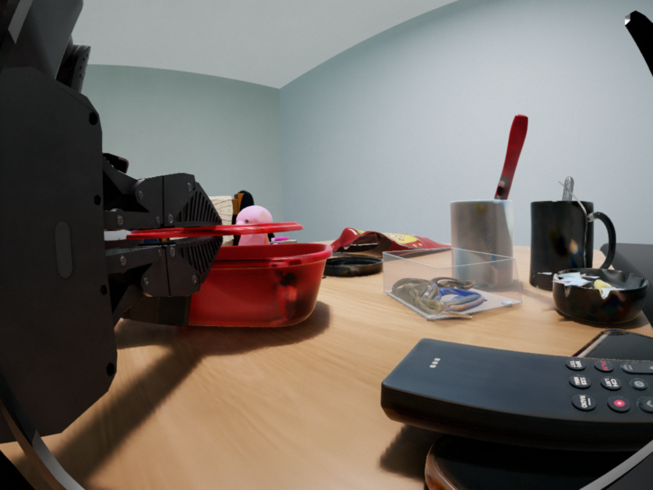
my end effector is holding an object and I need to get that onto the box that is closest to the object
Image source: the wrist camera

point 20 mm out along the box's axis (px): [237, 228]
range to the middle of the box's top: 26.8 cm
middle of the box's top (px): [239, 250]
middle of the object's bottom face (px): [212, 233]
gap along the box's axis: 16.7 mm
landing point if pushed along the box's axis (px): [213, 252]
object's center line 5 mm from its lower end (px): [212, 227]
